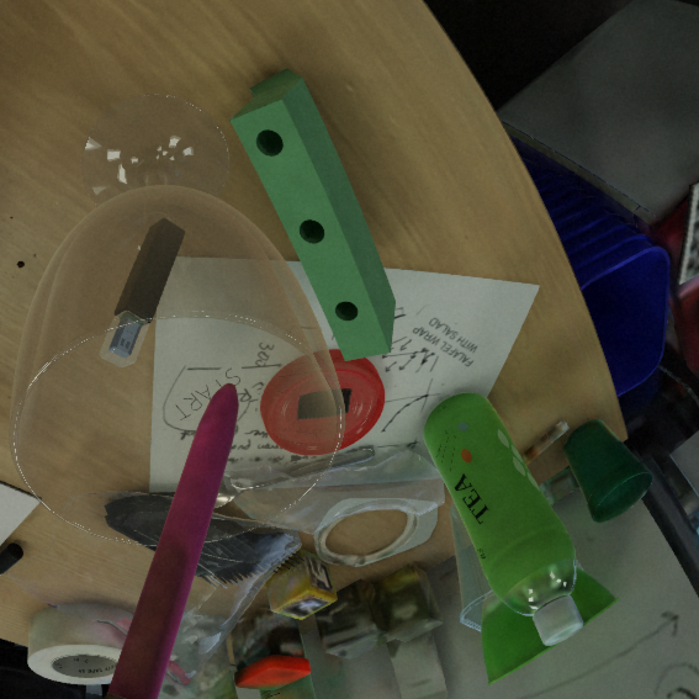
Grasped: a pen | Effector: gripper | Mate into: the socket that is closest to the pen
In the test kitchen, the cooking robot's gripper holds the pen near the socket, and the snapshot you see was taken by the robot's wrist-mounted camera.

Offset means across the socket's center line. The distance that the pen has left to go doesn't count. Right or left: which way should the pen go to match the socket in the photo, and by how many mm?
Right, 6.0 mm
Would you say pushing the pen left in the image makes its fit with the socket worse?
Yes
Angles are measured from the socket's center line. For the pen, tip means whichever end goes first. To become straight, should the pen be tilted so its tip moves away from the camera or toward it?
It should be tilted so its tip moves away from the camera.
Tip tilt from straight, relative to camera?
2° toward the camera.
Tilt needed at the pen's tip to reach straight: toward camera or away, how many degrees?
Away, 2°
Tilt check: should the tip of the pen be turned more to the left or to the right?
right
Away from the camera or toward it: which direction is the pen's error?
Toward the camera.
